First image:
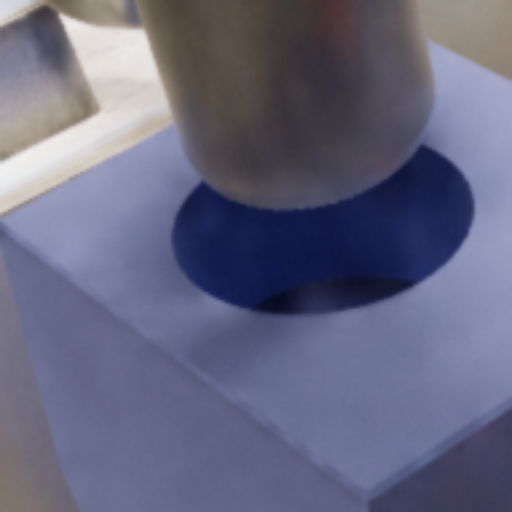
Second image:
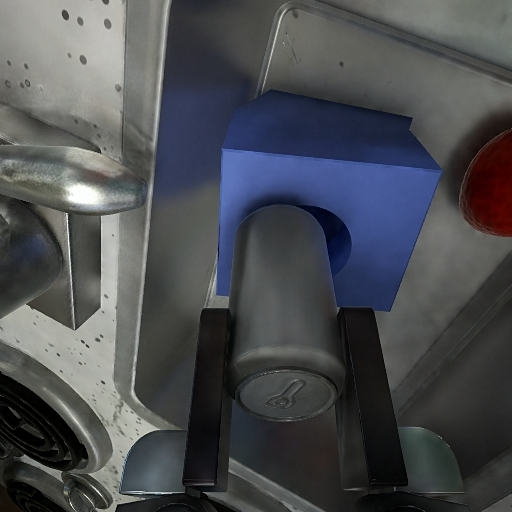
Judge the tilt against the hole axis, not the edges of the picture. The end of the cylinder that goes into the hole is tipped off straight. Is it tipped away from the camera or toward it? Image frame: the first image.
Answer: away
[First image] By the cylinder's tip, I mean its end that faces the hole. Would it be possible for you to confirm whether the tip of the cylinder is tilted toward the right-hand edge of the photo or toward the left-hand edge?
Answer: It is tilted toward the right-hand edge.
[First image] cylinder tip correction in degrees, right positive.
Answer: -5
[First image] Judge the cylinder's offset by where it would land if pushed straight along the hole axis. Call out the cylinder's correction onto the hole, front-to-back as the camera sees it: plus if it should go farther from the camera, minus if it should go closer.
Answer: -10.5 mm
